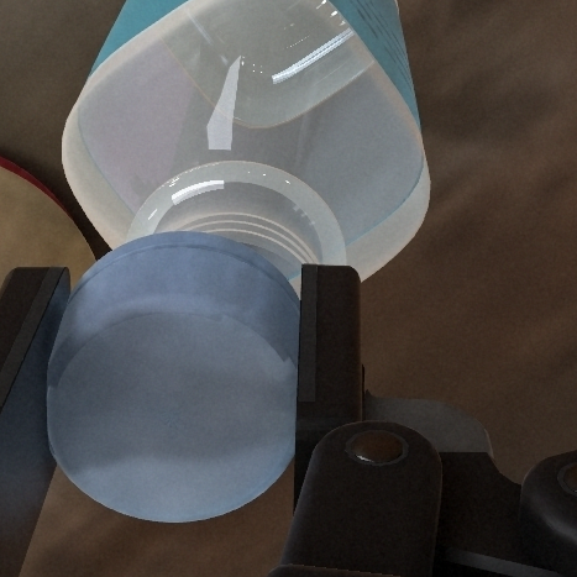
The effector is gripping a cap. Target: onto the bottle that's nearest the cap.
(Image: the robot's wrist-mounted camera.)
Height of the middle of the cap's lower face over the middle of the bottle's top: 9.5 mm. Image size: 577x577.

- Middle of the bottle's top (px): (227, 324)
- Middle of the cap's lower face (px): (185, 340)
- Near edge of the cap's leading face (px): (202, 229)
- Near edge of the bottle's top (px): (242, 234)
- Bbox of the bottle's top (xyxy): [125, 233, 328, 412]
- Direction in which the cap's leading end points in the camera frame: [-0.05, -0.29, 0.96]
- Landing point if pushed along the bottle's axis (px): (192, 301)
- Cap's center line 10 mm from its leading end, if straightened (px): (176, 386)
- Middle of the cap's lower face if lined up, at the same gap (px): (222, 365)

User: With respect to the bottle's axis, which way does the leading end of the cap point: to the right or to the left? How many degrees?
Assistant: 1° left

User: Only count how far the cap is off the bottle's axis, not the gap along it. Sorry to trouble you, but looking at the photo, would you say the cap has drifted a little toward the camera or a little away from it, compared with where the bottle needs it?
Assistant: toward

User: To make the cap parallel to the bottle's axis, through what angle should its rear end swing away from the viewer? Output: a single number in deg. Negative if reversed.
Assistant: -1
